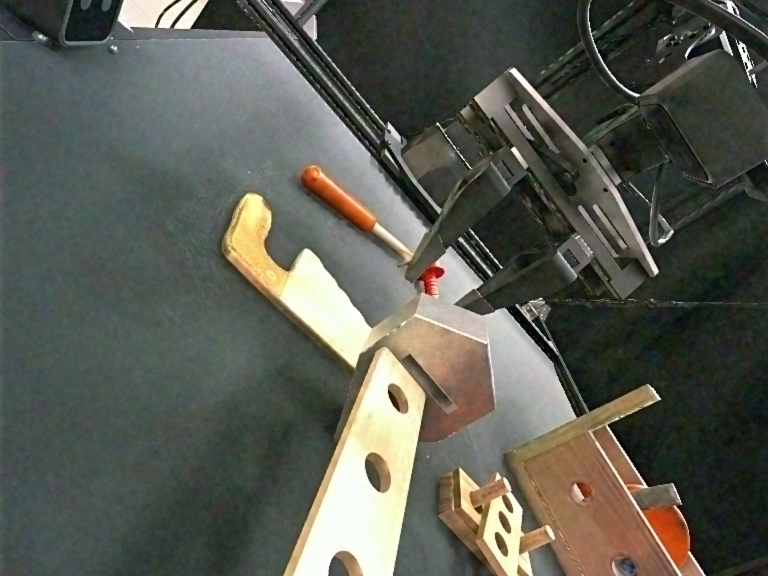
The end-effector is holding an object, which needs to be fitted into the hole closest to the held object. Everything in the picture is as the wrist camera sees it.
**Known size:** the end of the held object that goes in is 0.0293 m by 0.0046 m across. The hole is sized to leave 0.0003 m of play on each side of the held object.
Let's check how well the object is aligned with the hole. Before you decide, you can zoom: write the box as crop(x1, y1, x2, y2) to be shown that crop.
crop(190, 196, 570, 576)
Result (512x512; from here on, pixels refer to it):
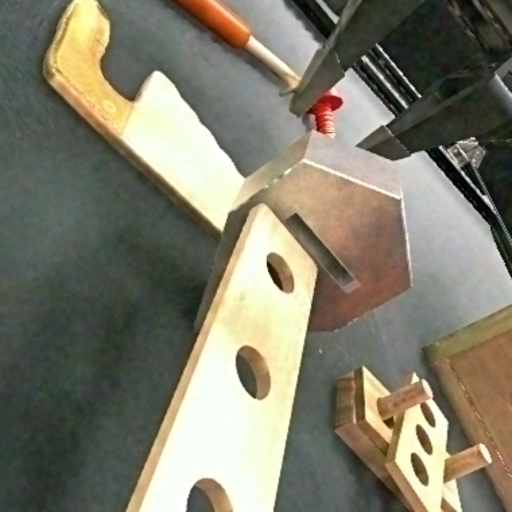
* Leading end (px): (285, 236)
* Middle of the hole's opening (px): (319, 250)
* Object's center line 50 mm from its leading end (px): (252, 350)
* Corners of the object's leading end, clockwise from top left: (252, 207), (263, 200), (317, 265), (306, 271)
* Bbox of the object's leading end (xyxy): [252, 200, 317, 271]
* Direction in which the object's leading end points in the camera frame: [0.19, -0.38, 0.90]
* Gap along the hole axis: 2 mm
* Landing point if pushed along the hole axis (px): (286, 233)

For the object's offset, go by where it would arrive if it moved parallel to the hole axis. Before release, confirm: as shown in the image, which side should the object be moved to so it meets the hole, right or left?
Right

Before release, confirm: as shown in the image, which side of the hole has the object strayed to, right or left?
Left

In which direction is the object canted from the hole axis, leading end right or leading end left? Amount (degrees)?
0°

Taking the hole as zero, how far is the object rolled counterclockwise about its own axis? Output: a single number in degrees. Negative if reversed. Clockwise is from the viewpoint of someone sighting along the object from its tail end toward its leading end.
-2

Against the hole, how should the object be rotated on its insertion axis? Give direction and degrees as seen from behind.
Anticlockwise 2°

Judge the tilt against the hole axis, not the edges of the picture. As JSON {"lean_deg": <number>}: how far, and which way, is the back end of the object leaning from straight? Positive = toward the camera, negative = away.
{"lean_deg": -3}

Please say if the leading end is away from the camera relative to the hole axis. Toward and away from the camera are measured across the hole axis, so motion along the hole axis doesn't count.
No

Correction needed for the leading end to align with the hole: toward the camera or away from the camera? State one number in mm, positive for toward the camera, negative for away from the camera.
-3
